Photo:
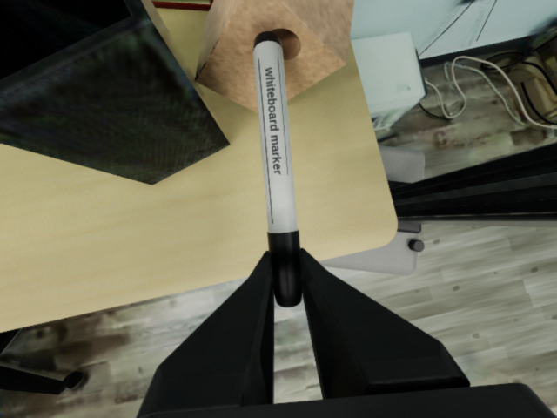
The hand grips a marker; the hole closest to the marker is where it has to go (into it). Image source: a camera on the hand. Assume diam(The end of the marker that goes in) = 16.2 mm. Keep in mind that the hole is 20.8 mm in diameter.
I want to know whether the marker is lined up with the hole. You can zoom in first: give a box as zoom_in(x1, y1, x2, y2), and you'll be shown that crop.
zoom_in(160, 0, 390, 230)
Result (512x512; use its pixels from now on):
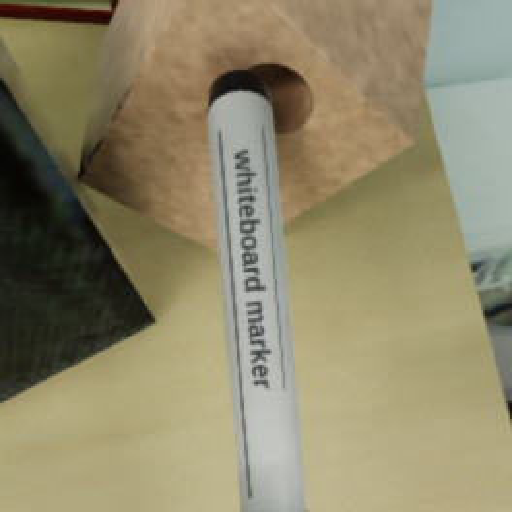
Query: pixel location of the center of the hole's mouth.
(274,101)
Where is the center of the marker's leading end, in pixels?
(238,91)
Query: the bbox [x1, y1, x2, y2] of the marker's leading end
[208, 64, 268, 115]
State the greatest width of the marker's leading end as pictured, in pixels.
60 px
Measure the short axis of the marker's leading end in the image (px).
50 px
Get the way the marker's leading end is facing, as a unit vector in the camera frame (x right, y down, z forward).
[-0.08, -1.00, 0.00]
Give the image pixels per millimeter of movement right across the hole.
3.9
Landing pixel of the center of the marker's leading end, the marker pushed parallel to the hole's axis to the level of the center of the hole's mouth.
(240,75)
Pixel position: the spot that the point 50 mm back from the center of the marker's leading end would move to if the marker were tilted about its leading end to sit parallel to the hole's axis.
(208,288)
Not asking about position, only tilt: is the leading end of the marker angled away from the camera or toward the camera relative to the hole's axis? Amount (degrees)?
toward, 1°
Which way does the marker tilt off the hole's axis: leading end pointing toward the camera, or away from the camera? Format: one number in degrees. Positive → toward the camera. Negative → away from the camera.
+1
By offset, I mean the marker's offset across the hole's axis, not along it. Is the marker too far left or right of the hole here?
left
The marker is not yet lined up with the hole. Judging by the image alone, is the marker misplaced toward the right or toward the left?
Toward the left
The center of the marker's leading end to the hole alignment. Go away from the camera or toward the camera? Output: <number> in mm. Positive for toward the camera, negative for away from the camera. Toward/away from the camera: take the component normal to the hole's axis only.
-4.8
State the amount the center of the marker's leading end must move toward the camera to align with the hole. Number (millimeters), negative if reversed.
-4.8
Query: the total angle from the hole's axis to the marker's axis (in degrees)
13°
